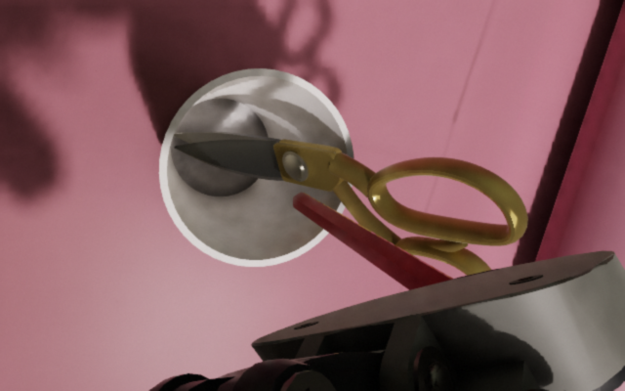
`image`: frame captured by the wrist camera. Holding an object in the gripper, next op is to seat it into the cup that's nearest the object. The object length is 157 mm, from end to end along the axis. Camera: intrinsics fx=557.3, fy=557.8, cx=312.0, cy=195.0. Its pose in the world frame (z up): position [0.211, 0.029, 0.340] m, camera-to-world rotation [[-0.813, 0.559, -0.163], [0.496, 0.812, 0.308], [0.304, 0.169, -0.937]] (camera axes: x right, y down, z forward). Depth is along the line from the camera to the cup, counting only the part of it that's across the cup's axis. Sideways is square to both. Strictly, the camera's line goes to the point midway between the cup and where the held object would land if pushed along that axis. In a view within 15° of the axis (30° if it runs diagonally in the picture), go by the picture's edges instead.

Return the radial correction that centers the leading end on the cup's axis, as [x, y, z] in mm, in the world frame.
[7.1, -20.9, 0.0]
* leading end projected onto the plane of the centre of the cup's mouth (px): (301, 201)
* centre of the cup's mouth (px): (261, 170)
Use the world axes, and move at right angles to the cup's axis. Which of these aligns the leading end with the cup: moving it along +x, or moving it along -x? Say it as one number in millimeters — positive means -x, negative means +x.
-7
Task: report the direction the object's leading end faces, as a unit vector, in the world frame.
[-0.01, 0.02, -1.00]
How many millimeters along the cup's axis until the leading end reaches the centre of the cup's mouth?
Unclear when looking along the axis: probably 0 to 18 mm. A side view would help.
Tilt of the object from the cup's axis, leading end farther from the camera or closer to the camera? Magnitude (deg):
farther, 1 deg
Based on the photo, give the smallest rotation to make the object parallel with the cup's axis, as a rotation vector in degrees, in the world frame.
[-1, -1, 0]
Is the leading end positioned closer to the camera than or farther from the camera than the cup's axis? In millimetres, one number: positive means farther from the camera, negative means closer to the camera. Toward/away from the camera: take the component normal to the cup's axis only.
22
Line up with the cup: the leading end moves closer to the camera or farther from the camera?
closer
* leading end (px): (301, 201)
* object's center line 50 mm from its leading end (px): (340, 226)
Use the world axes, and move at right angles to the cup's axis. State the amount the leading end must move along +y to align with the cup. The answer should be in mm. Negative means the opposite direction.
-21
